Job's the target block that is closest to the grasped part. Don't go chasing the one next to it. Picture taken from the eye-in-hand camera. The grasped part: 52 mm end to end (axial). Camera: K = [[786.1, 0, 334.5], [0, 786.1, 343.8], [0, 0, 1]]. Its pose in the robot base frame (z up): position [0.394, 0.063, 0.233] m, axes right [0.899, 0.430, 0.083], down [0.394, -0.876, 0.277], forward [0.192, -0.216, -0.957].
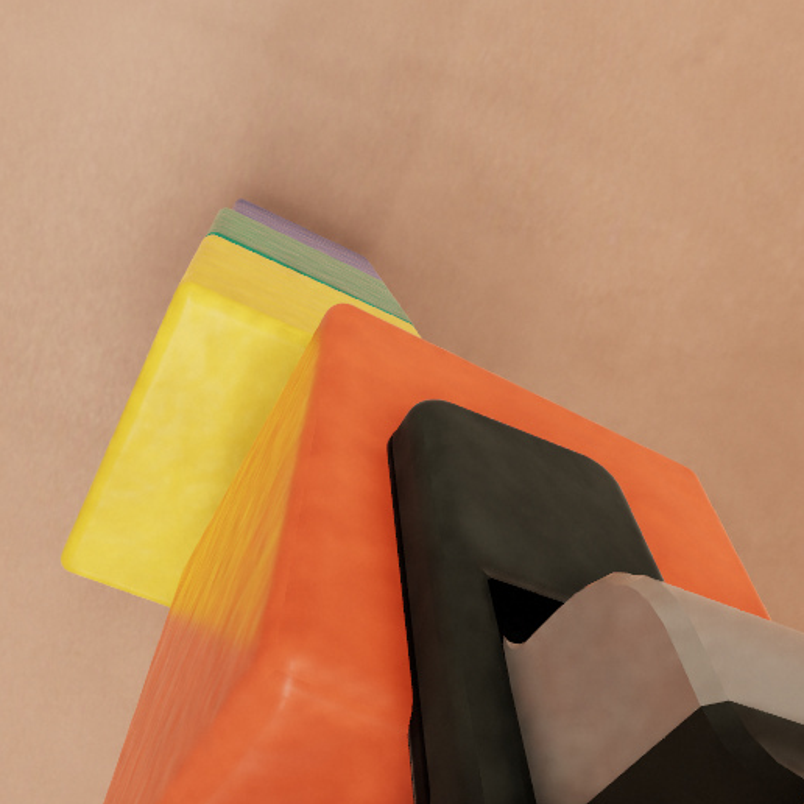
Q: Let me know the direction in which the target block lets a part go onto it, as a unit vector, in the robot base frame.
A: [0.00, 0.00, -1.00]

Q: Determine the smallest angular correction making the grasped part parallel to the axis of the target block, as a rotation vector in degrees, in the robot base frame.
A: [-15, 3, 0]

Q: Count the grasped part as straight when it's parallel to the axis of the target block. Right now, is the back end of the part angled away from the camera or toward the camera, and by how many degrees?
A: Away from the camera, 11 degrees

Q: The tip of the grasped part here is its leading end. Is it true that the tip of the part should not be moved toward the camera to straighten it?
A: Yes

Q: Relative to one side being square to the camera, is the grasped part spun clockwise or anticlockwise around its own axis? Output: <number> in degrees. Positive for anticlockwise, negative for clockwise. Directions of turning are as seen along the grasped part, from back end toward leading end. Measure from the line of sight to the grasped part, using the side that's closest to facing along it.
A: -31

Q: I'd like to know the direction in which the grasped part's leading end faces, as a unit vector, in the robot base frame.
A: [0.05, 0.26, -0.96]

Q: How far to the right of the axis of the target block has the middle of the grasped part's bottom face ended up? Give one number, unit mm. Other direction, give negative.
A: 21.4

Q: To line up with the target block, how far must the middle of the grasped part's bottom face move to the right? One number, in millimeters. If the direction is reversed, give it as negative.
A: -21.4

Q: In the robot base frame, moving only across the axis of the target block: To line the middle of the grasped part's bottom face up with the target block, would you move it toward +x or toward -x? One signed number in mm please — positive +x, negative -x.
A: -17.7

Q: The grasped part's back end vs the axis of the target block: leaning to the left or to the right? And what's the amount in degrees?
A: Left, 11°

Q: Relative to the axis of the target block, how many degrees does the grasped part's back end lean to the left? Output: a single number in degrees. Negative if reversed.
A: 11

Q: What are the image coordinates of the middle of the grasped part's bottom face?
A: (422, 520)

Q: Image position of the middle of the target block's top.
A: (264, 493)

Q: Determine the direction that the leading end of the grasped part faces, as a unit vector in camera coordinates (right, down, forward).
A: [0.08, -0.48, 0.87]

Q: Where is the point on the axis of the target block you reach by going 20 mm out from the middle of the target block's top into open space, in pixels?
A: (263, 564)

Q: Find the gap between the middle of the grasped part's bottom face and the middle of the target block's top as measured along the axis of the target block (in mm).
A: 16.2 mm

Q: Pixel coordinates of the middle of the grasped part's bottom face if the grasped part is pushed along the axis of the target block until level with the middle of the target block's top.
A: (402, 468)
